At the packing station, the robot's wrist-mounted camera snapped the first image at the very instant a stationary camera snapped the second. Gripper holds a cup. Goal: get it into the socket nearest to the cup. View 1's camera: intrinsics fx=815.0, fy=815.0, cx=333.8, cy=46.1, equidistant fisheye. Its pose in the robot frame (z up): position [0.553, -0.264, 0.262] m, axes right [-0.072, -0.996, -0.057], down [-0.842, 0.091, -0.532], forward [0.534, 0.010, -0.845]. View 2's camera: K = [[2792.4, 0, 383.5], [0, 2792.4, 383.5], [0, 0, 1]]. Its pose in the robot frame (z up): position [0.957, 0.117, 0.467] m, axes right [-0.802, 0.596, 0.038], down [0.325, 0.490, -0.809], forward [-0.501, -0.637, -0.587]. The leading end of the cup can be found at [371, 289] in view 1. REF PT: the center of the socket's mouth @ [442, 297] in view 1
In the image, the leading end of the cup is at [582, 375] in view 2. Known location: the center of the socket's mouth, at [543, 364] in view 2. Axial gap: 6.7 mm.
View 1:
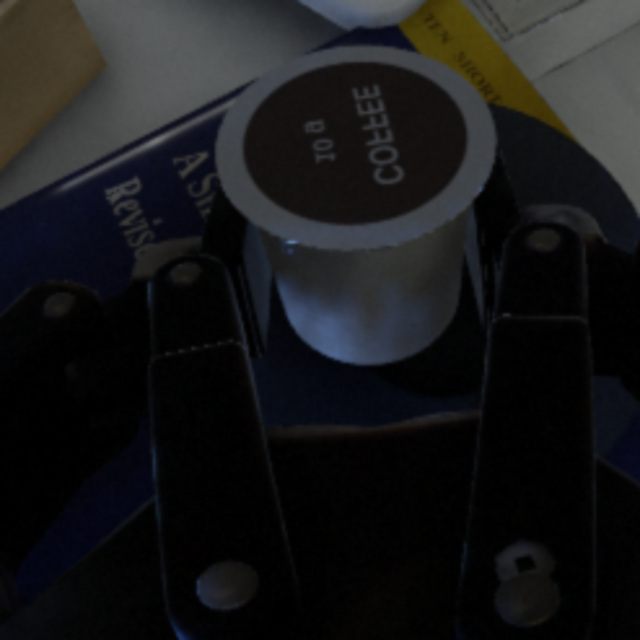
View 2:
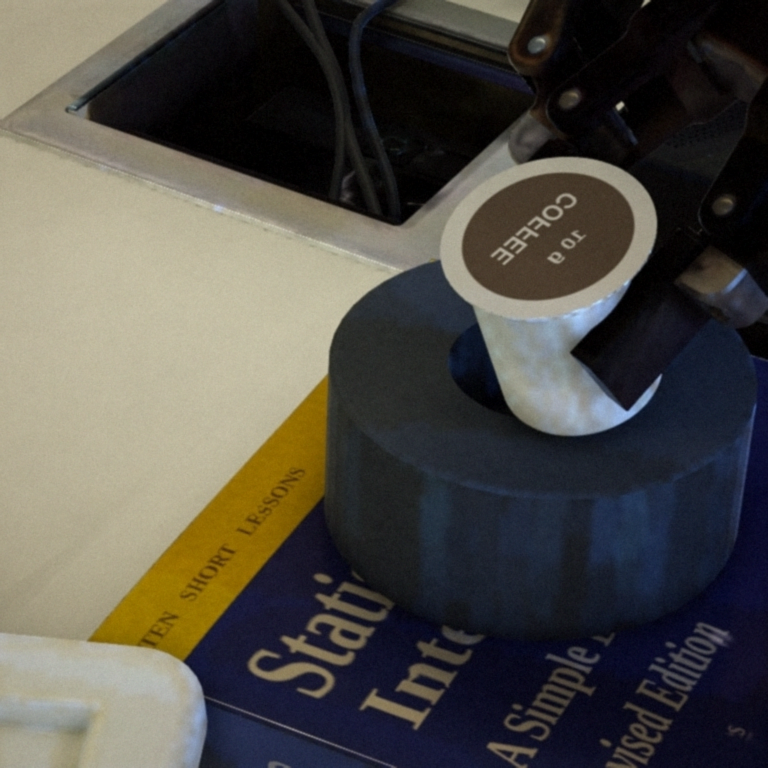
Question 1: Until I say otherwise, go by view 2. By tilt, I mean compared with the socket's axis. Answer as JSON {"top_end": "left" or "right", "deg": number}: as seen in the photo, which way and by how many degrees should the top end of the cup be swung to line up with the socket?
{"top_end": "right", "deg": 13}
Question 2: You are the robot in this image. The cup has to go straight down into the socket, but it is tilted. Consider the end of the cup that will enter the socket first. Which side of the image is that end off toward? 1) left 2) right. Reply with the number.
2
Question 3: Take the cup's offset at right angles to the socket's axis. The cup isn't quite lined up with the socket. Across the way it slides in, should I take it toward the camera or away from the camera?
away
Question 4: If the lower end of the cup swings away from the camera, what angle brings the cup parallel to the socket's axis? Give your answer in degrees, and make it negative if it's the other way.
-14
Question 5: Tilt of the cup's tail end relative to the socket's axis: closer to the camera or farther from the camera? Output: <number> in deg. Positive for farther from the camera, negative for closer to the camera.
-14
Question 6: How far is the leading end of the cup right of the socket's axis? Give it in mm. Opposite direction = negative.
+9.4
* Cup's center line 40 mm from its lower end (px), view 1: [357, 162]
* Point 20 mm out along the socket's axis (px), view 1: [449, 271]
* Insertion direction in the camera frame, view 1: [0.06, 0.53, 0.85]
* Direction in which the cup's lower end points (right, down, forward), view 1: [0.09, 0.77, 0.63]
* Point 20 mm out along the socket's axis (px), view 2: [549, 294]
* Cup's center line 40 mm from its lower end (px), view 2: [553, 256]
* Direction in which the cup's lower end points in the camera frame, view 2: [0.21, 0.65, 0.73]
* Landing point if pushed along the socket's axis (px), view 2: [580, 399]
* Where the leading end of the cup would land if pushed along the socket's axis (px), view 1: [371, 297]
